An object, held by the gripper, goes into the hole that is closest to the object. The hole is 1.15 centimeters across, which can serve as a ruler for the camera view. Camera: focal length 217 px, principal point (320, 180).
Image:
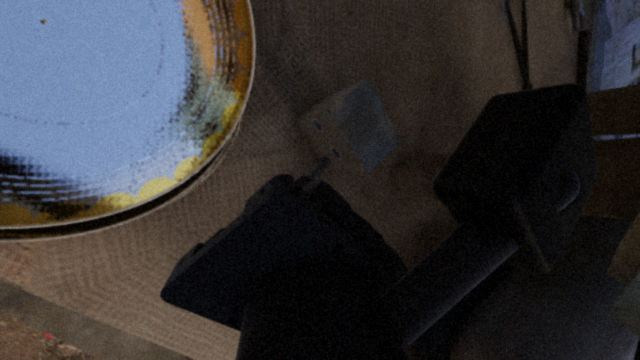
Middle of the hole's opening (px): (335, 153)
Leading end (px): (327, 159)
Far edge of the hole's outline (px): (334, 154)
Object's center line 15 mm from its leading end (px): (317, 170)
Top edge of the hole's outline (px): (331, 148)
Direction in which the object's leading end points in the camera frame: [0.64, -0.67, 0.39]
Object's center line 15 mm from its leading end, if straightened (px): (315, 170)
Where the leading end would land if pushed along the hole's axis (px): (334, 153)
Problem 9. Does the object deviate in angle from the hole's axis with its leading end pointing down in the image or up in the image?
Up
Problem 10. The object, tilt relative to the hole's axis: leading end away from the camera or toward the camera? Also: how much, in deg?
Away, 9 deg
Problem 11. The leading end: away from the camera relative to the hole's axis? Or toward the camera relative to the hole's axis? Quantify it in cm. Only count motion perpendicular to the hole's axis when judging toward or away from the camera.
Can't tell exactly from this view: probably between 0.10 cm away and 1.10 cm away. A closer look or another angle would help.
